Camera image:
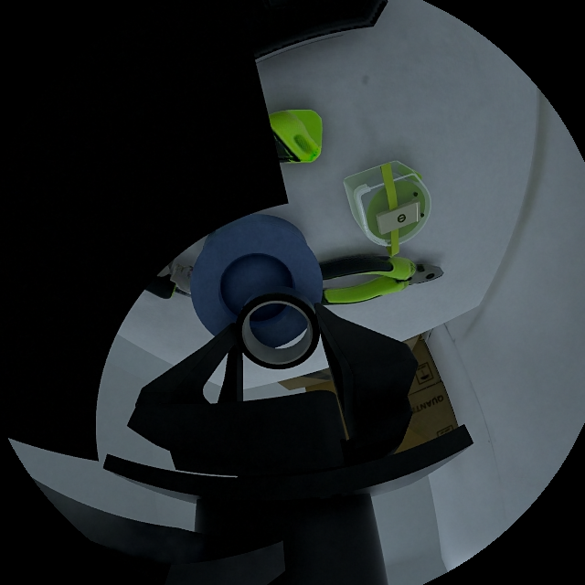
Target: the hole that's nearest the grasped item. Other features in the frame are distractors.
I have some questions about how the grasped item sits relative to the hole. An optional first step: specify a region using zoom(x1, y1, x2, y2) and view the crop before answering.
zoom(180, 190, 390, 400)
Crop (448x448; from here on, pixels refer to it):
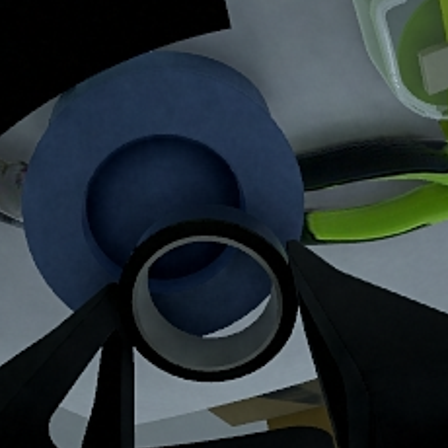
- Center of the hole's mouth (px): [163, 217]
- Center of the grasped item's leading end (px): [209, 283]
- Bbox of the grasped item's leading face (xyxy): [129, 203, 290, 352]
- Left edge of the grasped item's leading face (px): [131, 292]
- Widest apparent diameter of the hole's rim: 165 px
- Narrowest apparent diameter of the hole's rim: 158 px
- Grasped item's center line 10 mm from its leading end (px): [208, 296]
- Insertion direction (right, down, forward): [-0.17, -0.29, 0.94]
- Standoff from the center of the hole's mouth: 6.5 mm
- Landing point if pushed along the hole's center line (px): [207, 274]
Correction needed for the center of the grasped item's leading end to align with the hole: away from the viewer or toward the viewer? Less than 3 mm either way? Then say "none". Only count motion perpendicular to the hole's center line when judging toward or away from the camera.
Toward
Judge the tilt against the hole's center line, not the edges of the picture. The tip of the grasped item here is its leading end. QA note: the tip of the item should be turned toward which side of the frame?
Left
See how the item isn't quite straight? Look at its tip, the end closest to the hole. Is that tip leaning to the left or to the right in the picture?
Right
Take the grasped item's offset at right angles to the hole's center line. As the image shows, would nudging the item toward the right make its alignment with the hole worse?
Yes
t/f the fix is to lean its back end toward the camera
false
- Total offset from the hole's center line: 23.9 mm
